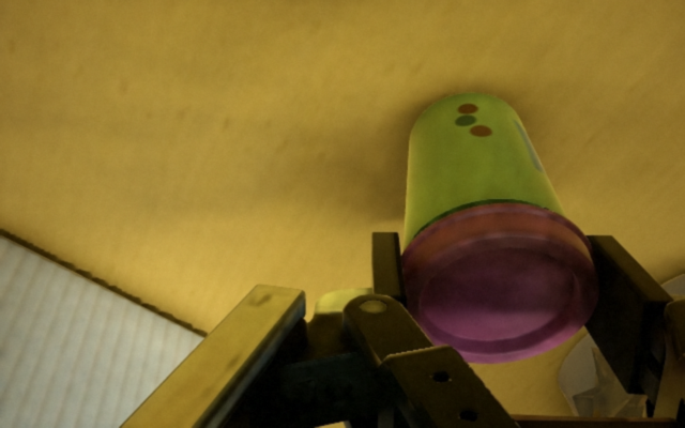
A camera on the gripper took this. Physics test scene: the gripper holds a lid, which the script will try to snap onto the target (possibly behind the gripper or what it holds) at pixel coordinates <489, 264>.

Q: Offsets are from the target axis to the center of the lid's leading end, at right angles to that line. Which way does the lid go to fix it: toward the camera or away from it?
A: Away from the camera, 1.8 mm.
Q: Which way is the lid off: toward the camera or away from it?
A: Toward the camera, 1.8 mm.
